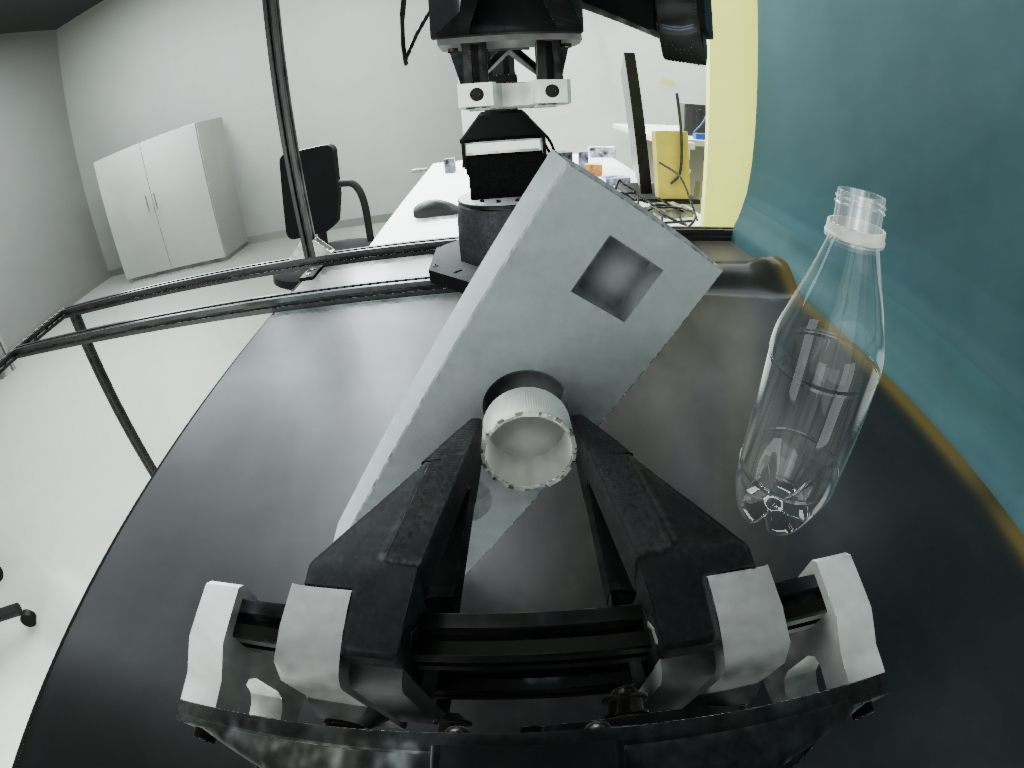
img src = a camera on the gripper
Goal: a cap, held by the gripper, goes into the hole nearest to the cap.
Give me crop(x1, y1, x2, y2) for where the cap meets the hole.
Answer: crop(440, 340, 610, 510)
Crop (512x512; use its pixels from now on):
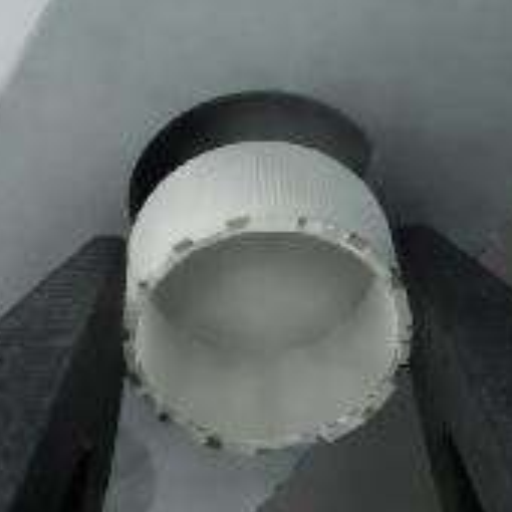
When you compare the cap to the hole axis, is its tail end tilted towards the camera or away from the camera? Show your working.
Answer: Leading end at (259, 249)
10 mm back along its center line: (264, 299)
If it were straight, that would be at (266, 306)
The difference has a component of 6.9 px towards the camera
At about 6.97 px/mm, that's 6.9 / 6.97 = 1.0 mm
Its tail end leans asin(1.0 / 10) = 6° that way, so its leading end points away from the camera
Answer: Towards
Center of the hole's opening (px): (257, 200)
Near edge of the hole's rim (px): (244, 91)
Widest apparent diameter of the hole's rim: 259 px
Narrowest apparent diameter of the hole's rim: 206 px
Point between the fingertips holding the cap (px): (260, 249)
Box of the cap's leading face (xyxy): [130, 136, 388, 353]
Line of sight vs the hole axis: 37 degrees
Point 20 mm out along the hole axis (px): (271, 310)
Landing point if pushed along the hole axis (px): (253, 201)
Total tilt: 6 degrees
